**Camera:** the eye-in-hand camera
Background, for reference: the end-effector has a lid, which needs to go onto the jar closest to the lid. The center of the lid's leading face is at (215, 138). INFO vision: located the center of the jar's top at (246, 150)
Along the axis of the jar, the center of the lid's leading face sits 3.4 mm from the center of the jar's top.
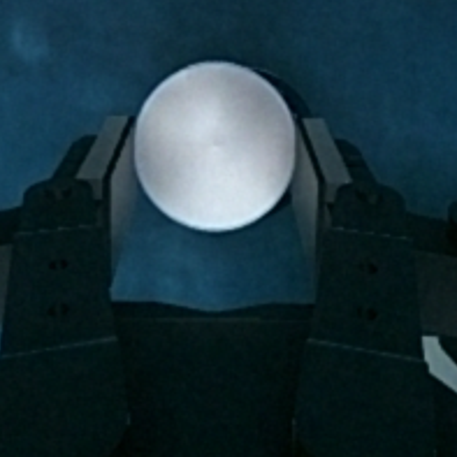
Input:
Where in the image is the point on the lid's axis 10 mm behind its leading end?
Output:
(215, 144)
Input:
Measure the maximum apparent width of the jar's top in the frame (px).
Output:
139 px
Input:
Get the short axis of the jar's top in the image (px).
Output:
135 px
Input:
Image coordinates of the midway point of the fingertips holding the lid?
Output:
(215, 164)
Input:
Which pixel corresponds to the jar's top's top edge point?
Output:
(246, 81)
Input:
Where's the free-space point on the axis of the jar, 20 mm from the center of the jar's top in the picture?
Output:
(249, 165)
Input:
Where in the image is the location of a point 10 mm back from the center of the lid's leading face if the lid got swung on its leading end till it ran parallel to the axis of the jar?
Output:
(214, 145)
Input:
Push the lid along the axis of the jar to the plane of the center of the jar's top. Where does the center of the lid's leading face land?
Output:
(215, 136)
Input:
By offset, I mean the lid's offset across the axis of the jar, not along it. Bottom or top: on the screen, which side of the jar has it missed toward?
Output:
top
